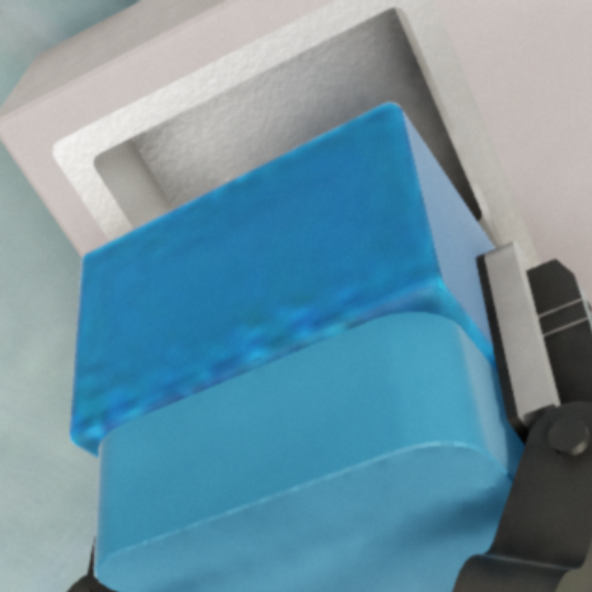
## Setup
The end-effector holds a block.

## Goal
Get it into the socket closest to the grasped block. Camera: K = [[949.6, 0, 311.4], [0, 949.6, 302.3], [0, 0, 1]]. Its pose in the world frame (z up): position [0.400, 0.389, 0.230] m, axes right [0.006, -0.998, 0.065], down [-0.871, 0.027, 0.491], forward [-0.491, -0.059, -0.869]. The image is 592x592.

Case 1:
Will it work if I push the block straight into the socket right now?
No. Tilt the block's tail end 22° towards the camera, pivoting on its leading end. Turn it 6° clockwise, as seen from its tail end. Then push it straight in.
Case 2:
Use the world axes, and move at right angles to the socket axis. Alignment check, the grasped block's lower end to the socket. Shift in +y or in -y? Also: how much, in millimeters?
-y, 1.1 mm
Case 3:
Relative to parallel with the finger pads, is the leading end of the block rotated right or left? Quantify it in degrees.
0°
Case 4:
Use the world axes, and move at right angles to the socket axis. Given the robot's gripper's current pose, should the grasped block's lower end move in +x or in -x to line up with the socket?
+x
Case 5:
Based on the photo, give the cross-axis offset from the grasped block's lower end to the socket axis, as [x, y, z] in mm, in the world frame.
[0.7, -1.1, 0.0]
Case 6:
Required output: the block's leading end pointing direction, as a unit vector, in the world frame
[0.38, 0.04, -0.92]
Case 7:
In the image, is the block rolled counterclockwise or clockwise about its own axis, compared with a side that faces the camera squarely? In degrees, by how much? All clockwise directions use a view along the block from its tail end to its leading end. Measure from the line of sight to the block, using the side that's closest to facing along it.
counterclockwise, 25°
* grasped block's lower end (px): [317, 276]
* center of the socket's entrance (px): [315, 225]
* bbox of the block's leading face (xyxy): [76, 92, 529, 402]
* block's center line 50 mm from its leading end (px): [350, 520]
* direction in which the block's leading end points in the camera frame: [-0.10, -0.78, 0.61]
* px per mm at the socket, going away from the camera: 4.4
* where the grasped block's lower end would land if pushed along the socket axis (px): [310, 228]
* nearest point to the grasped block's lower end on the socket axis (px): [323, 272]
